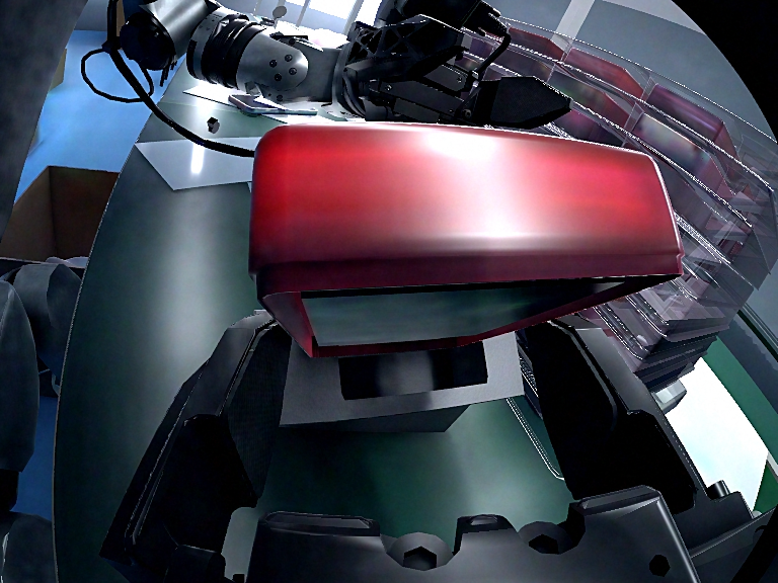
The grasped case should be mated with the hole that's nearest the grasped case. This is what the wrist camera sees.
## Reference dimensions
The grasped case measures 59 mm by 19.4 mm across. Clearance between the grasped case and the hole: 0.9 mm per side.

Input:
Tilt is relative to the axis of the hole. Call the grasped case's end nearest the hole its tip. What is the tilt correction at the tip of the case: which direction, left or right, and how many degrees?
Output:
Left, 3°

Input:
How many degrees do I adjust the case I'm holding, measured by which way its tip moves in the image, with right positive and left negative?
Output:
-3°

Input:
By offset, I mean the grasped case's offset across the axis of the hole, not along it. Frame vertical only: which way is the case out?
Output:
Toward the top

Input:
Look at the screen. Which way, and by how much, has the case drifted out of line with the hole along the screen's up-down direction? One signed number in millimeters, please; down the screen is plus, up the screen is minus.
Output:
-13.9 mm

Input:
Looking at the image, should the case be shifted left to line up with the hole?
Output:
No

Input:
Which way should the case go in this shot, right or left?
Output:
It should go right.

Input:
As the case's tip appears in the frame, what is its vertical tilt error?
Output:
Tip tilted up

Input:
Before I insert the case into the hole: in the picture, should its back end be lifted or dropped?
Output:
Lifted

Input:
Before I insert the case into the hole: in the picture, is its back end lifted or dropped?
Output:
Dropped
